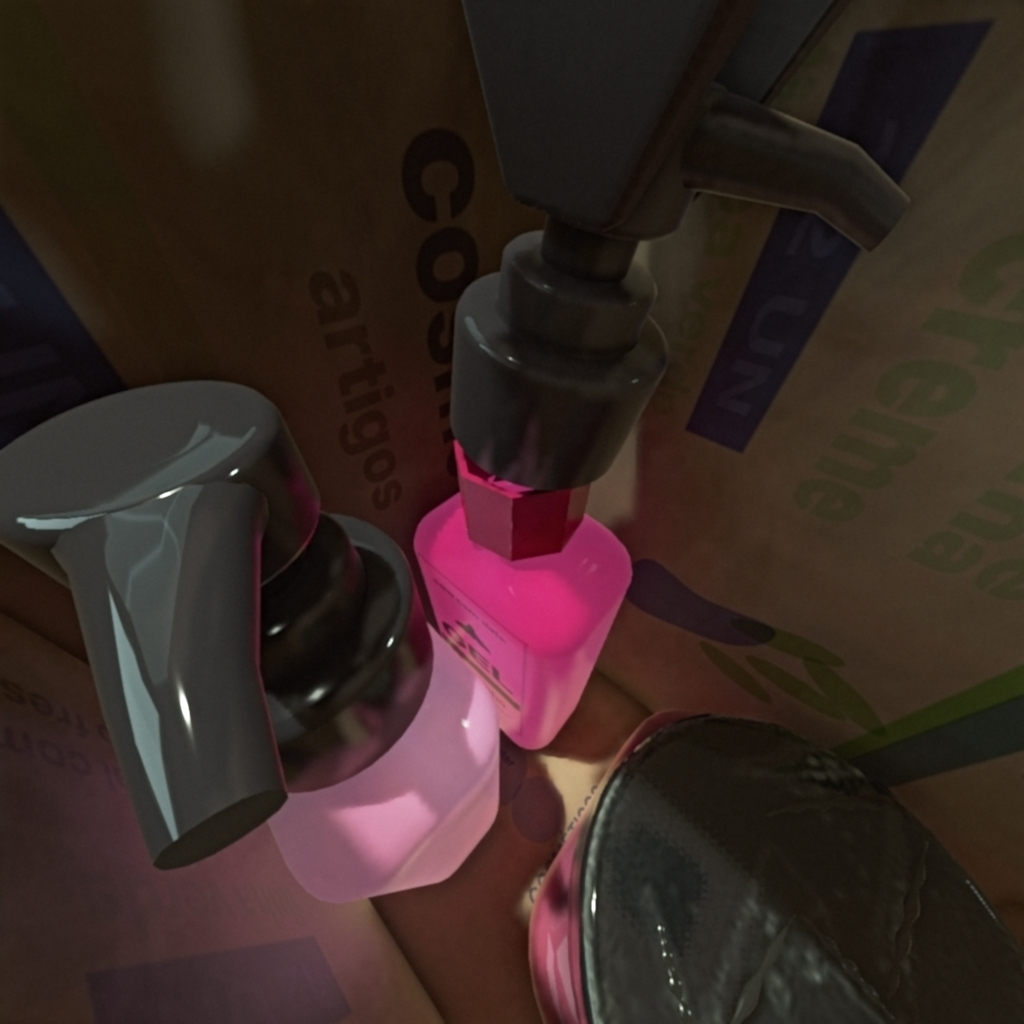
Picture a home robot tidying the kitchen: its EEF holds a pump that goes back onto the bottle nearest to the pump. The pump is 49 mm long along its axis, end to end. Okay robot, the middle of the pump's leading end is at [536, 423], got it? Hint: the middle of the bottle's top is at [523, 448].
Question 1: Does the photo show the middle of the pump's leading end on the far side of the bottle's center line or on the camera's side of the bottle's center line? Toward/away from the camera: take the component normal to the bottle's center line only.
Far side
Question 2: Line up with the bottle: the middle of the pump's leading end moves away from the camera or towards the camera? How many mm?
Towards, 3 mm
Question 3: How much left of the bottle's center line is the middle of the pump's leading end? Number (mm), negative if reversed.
-2
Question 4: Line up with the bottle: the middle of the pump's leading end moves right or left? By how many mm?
Left, 2 mm
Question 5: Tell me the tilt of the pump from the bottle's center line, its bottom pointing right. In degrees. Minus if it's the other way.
-10
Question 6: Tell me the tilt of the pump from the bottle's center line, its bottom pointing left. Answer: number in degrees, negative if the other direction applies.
+10
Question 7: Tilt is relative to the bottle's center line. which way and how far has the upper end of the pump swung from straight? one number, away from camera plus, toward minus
-7°
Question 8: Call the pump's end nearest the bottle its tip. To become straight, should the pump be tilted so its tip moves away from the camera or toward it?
It should be tilted so its tip moves toward the camera.
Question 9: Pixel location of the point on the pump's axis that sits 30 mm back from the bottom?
[582, 265]
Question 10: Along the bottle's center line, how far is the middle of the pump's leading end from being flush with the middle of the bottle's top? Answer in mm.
4 mm
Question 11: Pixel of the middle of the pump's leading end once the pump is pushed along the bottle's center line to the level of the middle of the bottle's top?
[535, 439]
